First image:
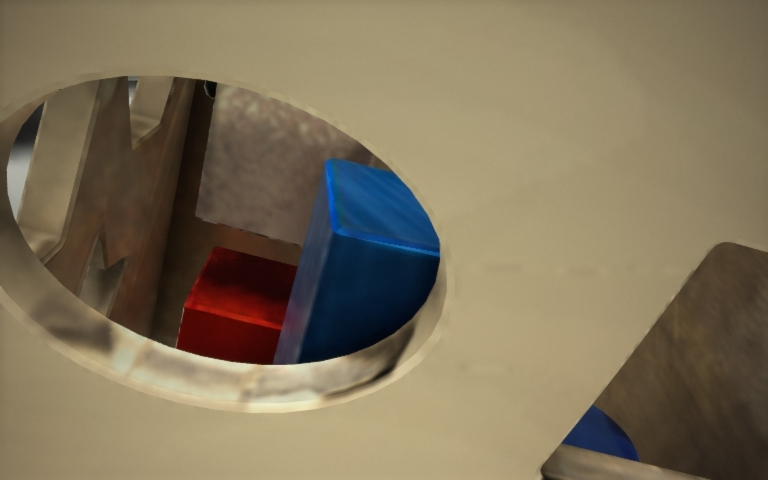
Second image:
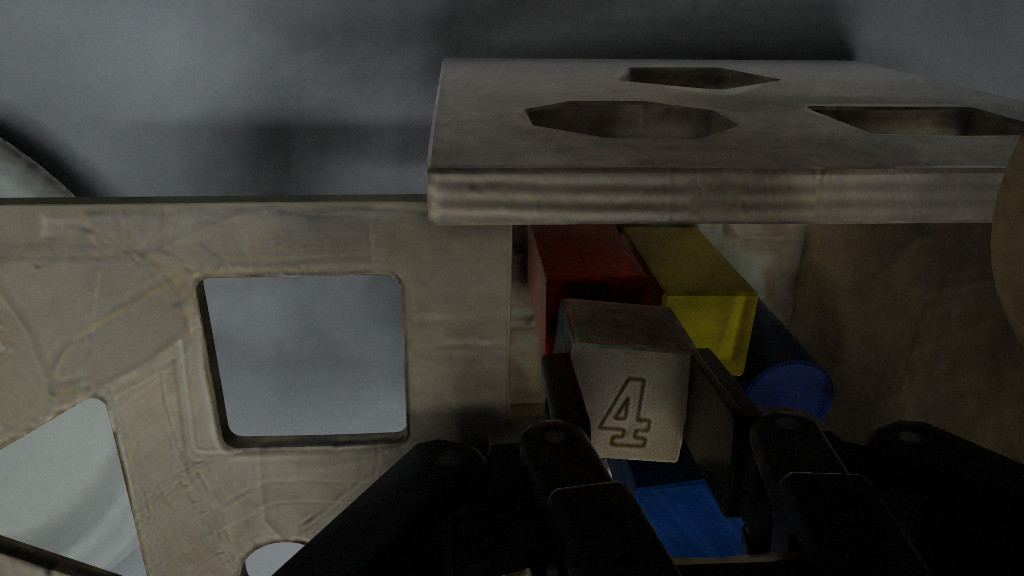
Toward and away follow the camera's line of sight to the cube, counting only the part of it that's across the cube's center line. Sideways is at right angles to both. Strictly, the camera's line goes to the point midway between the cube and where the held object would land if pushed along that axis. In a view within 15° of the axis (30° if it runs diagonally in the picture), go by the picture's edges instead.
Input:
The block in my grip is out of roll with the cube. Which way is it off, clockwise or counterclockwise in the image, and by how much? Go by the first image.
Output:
Clockwise, by 6.8°.
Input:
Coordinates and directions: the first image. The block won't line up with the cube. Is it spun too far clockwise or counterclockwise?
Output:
It's spun 6.8° too far clockwise.
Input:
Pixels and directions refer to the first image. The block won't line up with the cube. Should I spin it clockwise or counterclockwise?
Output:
Spin it 6.8° counterclockwise.
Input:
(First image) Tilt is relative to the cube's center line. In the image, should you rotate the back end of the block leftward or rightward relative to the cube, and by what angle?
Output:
Rightward, 1.5°
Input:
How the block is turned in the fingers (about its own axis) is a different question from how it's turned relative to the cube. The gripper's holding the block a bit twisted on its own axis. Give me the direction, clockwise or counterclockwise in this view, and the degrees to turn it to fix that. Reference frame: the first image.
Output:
Counterclockwise, 7.6°
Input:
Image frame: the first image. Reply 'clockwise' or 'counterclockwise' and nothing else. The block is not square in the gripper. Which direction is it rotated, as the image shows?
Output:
clockwise
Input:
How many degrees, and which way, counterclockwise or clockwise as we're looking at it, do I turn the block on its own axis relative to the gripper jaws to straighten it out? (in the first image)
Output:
7.6 degrees counterclockwise
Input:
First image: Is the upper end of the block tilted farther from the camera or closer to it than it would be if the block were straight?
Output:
farther
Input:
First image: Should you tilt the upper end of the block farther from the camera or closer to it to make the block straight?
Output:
closer
